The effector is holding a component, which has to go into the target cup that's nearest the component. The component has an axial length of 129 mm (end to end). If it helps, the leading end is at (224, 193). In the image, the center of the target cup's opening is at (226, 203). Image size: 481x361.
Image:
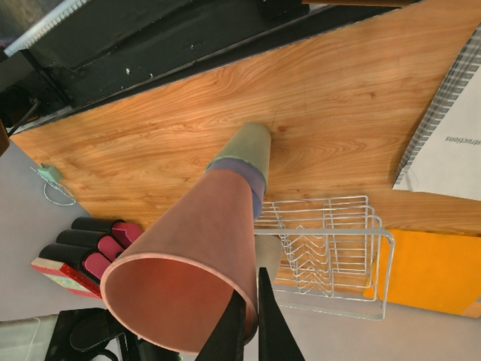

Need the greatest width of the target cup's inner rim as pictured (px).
67
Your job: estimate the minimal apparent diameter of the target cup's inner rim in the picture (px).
43
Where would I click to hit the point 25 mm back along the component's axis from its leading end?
(219, 206)
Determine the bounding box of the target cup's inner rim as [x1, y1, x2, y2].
[195, 176, 259, 224]
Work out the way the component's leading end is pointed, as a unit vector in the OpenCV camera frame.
[0.13, -0.45, 0.88]
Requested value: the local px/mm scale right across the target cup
0.8
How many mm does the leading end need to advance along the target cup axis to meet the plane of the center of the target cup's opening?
8.7 mm
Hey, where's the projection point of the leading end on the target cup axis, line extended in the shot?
(224, 208)
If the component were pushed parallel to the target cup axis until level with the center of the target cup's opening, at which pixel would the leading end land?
(227, 188)
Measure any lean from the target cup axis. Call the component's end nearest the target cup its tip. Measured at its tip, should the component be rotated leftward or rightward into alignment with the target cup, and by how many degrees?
Rightward, 2°
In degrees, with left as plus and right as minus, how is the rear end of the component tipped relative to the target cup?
-2°
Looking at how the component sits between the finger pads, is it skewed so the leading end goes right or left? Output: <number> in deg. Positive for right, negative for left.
3
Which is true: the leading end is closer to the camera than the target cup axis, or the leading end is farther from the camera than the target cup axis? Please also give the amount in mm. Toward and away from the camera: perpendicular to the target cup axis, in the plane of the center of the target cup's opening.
24.3 mm closer
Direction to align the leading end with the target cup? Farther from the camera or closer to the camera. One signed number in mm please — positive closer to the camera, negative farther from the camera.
-24.3
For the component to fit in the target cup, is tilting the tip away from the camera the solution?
No
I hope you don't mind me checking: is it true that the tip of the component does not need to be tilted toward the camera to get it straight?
No
